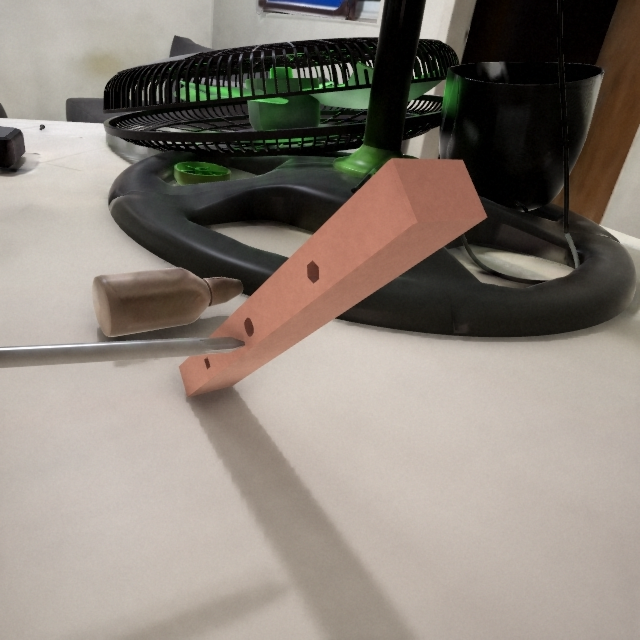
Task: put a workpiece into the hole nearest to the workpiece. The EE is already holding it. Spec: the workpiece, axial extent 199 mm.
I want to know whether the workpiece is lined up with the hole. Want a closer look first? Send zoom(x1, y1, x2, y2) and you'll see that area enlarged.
zoom(130, 280, 280, 430)
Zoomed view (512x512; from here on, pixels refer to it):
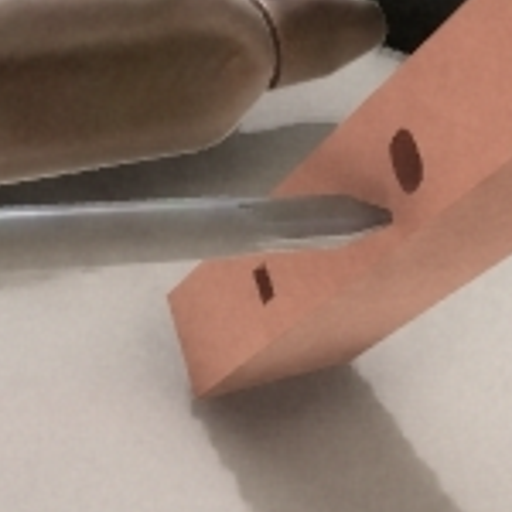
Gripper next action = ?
Tilt the workpiece's rear end 8.3° down in the image and 6.1° towards the camera, pivoting on its leading end. Shift the workpiece 5 mm up in the image and 3 mm towards the camera. Then push it straight in.
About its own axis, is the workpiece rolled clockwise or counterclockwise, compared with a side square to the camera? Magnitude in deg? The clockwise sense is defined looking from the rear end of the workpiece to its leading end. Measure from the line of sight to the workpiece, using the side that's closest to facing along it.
Hard to tell from this view: somewhere between 14.0° counterclockwise and 43.0° counterclockwise. I'd look again from closer, or from another side.
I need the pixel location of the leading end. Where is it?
[390, 218]
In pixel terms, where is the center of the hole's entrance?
[406, 160]
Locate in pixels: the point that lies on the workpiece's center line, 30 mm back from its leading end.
[70, 235]
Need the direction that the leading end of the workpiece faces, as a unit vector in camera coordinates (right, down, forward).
[0.88, -0.03, 0.47]
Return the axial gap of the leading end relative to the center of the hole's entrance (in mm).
1 mm
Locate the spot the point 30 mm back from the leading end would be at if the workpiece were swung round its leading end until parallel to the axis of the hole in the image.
[84, 282]
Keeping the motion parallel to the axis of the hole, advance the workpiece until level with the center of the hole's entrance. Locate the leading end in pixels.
[402, 215]
